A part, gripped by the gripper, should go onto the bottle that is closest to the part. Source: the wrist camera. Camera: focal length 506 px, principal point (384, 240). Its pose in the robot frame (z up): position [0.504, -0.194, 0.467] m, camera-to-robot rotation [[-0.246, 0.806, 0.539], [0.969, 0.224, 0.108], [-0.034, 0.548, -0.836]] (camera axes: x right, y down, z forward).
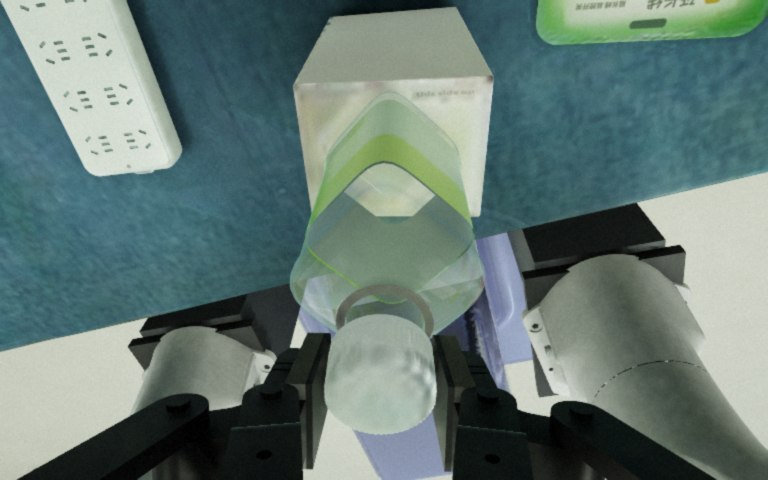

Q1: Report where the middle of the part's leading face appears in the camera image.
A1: (381, 354)
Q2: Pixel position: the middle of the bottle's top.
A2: (384, 325)
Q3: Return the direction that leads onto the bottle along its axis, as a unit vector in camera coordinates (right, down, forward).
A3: [0.03, -0.55, 0.84]
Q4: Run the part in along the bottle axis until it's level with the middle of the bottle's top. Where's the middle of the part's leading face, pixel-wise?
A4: (382, 329)
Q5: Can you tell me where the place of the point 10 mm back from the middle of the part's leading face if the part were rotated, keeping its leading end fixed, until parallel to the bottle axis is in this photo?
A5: (379, 379)
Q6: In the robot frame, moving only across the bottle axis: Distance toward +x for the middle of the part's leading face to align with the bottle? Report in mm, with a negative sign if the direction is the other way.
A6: -2
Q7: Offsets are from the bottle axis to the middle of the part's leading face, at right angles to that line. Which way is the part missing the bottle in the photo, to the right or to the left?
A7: It's missing it to the left.
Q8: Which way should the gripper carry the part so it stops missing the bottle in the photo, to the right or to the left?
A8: It should carry it to the right.
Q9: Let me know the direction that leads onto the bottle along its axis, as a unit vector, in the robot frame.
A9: [0.00, 0.00, -1.00]
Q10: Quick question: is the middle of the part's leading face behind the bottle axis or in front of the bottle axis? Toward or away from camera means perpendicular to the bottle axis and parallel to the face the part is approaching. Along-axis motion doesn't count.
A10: behind
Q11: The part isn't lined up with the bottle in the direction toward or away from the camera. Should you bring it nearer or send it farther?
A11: Nearer
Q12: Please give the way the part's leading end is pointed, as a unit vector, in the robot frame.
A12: [0.06, -0.01, -1.00]
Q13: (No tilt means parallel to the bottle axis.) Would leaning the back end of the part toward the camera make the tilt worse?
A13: Yes
